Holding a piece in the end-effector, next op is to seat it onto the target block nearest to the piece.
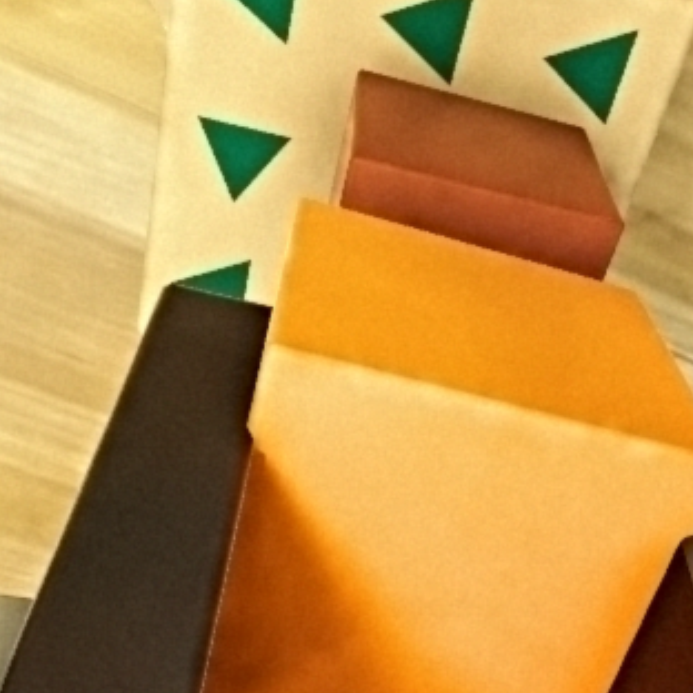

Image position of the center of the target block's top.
(454, 310)
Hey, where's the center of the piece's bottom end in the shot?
(422, 397)
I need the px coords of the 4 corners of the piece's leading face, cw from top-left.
(299, 193), (639, 289), (523, 562), (226, 495)
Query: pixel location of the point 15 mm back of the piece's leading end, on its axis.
(431, 502)
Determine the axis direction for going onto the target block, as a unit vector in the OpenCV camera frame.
[-0.03, -0.60, 0.80]
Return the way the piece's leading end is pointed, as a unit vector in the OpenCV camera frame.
[-0.04, -0.52, 0.85]
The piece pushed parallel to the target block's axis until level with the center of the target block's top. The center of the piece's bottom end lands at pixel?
(417, 272)
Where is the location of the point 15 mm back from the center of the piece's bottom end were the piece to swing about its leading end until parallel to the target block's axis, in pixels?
(428, 521)
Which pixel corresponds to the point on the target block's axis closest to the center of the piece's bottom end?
(467, 440)
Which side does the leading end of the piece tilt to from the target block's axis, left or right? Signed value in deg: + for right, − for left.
-1.2
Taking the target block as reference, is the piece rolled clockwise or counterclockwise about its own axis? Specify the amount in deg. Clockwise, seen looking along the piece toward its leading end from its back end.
2.1° clockwise
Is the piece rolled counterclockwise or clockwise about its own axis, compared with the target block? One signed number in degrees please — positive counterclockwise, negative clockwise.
-2.1
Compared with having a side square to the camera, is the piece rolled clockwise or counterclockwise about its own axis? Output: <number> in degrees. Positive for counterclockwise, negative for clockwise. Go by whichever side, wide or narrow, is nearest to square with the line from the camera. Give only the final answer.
-21.0
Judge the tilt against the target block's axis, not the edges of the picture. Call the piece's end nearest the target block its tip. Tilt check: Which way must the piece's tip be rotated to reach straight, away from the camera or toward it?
The tip must be rotated 5.9° toward the camera.
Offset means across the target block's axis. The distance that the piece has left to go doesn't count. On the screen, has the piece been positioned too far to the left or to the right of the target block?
It has been positioned too far to the left.
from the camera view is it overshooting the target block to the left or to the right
to the left
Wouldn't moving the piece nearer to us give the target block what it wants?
No
